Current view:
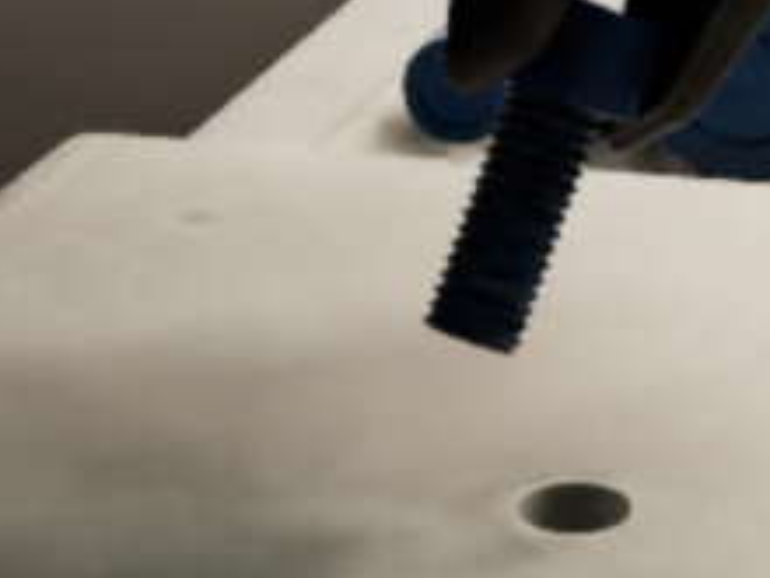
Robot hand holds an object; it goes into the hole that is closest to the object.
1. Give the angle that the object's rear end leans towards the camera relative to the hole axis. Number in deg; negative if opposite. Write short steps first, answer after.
If it were straight, the object would be seen about 68° from end-on
It's seen about 84° from end-on
Its rear end leans 84 - 68 = 16° away from the camera, so its lower end points towards the camera
Answer: -16

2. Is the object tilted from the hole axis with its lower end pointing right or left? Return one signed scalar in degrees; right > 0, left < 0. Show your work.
Lower end at (469, 338)
20 mm back along its center line: (557, 97)
If it were straight, that would be at (468, 92)
The difference has a component of 89.1 px right
At about 13.13 px/mm, that's 89.1 / 13.13 = 6.8 mm
Its rear end leans asin(6.8 / 20) = 20° that way, so its lower end points left
Answer: -20

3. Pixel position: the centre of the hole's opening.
(574, 506)

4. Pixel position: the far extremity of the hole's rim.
(573, 482)

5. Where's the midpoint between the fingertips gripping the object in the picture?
(578, 103)

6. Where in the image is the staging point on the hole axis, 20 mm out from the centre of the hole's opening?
(576, 272)

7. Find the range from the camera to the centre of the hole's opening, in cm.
20.7 cm

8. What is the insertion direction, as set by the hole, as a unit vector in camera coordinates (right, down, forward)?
[-0.04, 0.95, 0.31]

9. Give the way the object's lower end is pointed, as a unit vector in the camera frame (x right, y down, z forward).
[-0.34, 0.94, 0.00]

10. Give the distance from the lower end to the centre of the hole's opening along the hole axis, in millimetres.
14.5 mm

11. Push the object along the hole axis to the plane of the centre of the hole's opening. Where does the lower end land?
(470, 506)
